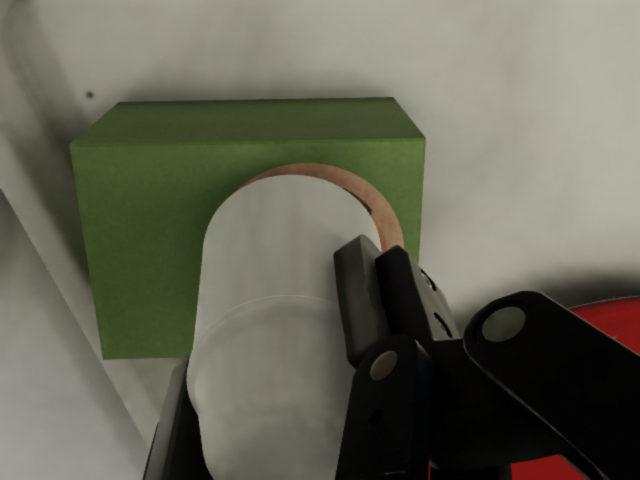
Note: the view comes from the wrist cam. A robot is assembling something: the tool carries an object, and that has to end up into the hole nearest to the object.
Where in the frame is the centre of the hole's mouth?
(306, 257)

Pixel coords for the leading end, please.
(292, 254)

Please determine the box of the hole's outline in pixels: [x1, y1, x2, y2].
[225, 180, 387, 328]

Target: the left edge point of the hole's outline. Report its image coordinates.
(225, 262)

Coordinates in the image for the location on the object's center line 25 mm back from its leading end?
(291, 311)

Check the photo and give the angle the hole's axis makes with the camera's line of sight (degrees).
25

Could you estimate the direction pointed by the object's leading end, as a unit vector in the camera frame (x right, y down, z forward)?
[-0.02, -0.50, 0.87]

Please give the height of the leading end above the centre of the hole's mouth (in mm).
18

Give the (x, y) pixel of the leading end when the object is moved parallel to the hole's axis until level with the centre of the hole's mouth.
(291, 228)

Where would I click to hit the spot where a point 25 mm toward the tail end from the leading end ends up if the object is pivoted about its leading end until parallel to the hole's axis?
(293, 300)

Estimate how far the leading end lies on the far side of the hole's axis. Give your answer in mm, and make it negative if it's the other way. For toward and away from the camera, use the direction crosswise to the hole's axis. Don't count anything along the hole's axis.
-9

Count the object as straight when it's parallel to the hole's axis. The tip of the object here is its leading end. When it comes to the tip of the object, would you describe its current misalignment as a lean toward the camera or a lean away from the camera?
Toward

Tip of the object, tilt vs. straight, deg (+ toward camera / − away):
7°

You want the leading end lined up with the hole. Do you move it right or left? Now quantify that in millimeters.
4 mm right
